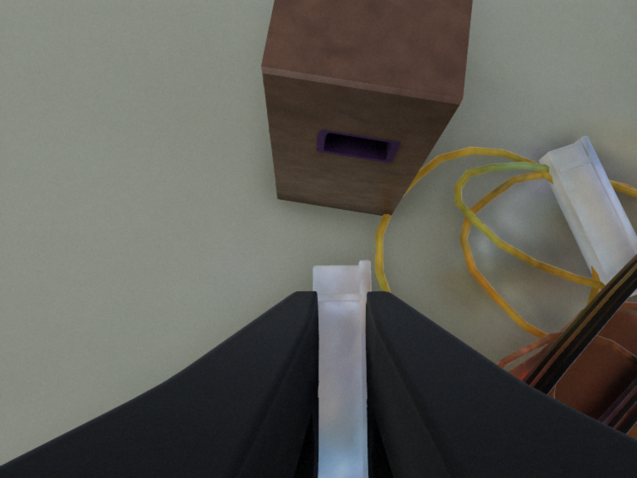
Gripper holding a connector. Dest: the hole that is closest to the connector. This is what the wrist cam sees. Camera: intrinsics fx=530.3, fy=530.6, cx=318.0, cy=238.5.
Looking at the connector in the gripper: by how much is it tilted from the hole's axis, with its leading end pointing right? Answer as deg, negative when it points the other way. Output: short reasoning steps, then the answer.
Leading end at (341, 263)
20 mm back along its center line: (343, 421)
If it were straight, that would be at (318, 419)
The difference has a component of 24.3 px right
At about 8.06 px/mm, that's 24.3 / 8.06 = 3.0 mm
Its tail end leans asin(3.0 / 20) = 9° that way, so its leading end points left
Final answer: -9
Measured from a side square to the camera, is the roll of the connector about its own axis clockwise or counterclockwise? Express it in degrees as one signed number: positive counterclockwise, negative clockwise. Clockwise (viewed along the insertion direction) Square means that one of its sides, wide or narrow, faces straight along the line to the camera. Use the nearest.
1
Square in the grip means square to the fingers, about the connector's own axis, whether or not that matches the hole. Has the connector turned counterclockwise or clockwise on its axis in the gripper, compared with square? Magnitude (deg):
Counterclockwise, 1 deg
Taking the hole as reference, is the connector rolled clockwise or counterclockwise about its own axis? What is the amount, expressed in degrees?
Counterclockwise, 6 deg
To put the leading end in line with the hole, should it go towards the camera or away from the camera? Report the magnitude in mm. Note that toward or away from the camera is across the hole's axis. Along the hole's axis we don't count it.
Towards, 4.3 mm
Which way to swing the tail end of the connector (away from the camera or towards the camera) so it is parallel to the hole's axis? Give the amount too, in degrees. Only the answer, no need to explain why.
0 deg
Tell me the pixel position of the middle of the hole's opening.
(356, 146)
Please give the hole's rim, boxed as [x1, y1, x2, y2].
[323, 132, 392, 160]
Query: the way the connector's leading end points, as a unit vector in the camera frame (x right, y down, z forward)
[0.00, -0.97, 0.24]
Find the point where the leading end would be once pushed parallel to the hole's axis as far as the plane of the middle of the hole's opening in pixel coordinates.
(357, 159)
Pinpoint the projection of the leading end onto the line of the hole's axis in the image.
(340, 256)
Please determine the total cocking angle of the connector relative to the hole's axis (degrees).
9 deg
